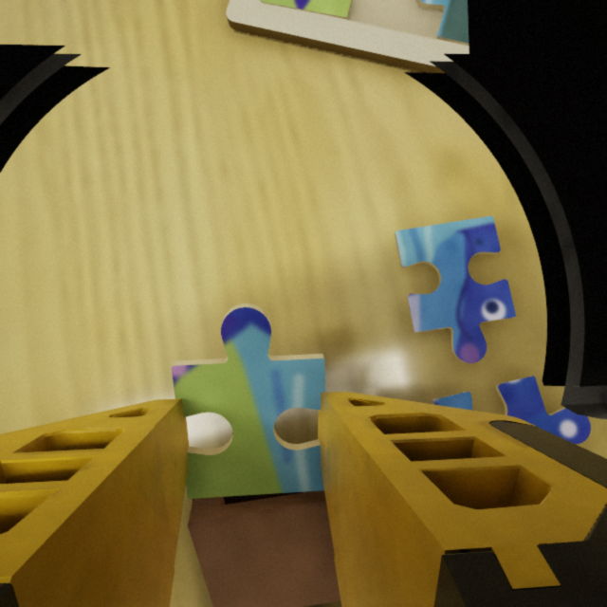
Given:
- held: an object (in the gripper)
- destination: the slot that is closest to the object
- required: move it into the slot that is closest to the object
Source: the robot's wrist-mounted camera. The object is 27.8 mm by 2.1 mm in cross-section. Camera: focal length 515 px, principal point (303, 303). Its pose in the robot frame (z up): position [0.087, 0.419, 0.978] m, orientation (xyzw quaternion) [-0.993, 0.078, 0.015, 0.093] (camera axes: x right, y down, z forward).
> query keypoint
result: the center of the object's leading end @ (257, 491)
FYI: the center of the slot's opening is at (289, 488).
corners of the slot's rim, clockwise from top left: (222, 492), (355, 472), (358, 484), (220, 505)

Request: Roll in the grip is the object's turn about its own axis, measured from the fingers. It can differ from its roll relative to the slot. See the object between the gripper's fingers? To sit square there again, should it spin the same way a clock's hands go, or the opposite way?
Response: It should spin the opposite way to a clock's hands, by 2°.

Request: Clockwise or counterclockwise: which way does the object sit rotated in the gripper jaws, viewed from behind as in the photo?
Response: Clockwise

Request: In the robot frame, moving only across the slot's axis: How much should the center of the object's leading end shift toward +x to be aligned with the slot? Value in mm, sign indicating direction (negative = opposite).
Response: 6

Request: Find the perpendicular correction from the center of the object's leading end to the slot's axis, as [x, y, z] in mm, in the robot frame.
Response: [5.7, 2.7, -4.1]
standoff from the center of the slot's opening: 5 mm

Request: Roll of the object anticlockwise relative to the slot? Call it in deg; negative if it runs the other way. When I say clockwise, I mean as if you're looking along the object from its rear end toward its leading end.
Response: 0

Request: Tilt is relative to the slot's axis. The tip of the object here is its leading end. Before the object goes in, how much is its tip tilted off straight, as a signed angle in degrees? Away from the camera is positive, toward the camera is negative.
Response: -3°

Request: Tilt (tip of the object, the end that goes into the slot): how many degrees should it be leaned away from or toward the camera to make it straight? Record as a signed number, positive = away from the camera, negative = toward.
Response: 3°

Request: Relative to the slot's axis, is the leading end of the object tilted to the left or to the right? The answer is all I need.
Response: left

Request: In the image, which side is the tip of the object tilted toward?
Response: Left
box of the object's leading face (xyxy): [187, 483, 327, 498]
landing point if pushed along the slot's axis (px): (262, 509)
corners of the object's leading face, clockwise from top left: (189, 492), (326, 483), (327, 490), (187, 498)

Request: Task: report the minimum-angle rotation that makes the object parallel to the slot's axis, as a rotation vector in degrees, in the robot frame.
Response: [4, -4, 6]

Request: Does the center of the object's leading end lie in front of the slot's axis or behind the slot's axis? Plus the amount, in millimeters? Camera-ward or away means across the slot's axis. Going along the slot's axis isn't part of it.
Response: in front, 4 mm

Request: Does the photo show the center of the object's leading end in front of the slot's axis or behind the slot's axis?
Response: in front
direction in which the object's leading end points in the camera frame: [0.03, 0.95, 0.33]
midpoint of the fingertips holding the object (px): (253, 422)
